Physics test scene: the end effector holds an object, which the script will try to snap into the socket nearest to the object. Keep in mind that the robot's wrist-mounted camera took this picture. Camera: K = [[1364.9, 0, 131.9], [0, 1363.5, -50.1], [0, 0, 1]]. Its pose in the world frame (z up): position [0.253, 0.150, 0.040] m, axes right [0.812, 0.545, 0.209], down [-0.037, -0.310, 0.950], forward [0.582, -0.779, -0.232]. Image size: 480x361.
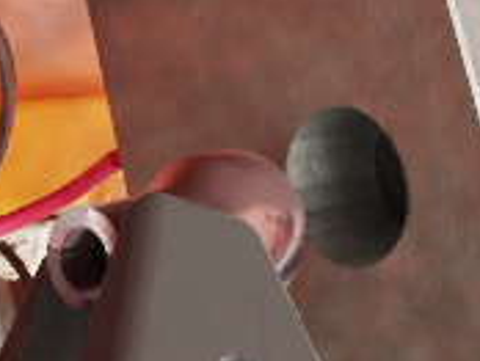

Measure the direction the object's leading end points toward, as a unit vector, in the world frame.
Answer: [0.98, -0.19, -0.01]
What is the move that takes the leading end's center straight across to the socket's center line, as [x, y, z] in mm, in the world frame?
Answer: [0.0, 0.3, -1.8]
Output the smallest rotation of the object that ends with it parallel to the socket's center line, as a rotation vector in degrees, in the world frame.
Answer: [0, -1, 11]
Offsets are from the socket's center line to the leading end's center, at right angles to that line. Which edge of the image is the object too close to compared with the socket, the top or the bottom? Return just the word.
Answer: bottom
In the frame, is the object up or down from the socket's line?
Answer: It's down from the line in the frame.
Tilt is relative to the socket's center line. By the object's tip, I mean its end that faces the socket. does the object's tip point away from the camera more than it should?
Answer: yes
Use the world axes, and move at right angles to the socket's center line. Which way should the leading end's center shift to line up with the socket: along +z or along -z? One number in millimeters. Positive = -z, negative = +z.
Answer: 1.8
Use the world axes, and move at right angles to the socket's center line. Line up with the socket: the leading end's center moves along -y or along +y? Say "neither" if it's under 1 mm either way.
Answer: neither
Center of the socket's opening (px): [343, 187]
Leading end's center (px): [252, 223]
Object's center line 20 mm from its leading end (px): [119, 251]
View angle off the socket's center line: 47 degrees
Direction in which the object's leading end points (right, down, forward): [0.69, 0.01, 0.72]
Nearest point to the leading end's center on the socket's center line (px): [250, 205]
